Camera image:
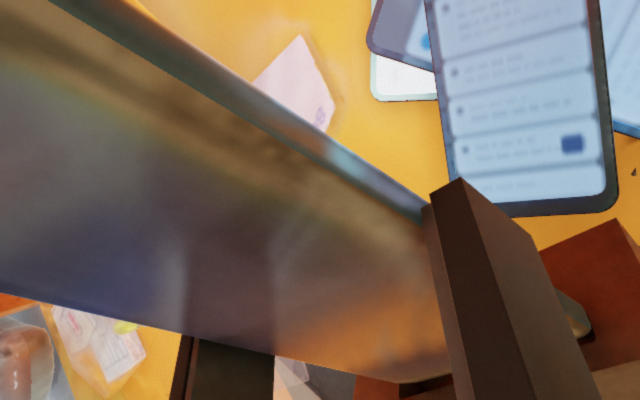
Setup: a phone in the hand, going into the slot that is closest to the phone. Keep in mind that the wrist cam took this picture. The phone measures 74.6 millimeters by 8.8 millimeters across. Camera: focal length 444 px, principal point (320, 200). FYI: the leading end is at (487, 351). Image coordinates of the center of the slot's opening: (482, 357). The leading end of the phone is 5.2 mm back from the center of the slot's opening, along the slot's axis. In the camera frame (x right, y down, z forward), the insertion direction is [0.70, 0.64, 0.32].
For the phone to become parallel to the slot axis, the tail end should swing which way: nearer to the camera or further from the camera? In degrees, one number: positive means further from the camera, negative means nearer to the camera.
+18
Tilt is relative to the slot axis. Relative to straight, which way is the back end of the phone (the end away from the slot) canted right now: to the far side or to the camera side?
Camera side
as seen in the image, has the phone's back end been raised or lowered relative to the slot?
it's been lowered.
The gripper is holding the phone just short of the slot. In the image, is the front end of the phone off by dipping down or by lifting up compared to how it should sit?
up
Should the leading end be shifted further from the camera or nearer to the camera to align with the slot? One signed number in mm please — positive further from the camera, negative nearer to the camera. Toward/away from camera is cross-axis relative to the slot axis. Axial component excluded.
+5.0
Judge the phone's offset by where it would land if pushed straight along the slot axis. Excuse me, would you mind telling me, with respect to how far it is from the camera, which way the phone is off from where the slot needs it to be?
Too near the camera
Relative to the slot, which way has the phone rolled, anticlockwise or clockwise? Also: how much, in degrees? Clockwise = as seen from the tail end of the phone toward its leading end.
1 degree clockwise
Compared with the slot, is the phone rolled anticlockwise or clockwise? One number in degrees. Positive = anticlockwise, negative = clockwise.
-1
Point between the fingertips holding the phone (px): (328, 294)
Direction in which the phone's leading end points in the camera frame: [0.71, 0.38, 0.59]
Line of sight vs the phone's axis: 28 degrees
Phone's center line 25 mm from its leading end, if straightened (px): (445, 313)
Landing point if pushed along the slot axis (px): (496, 359)
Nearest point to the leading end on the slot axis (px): (474, 350)
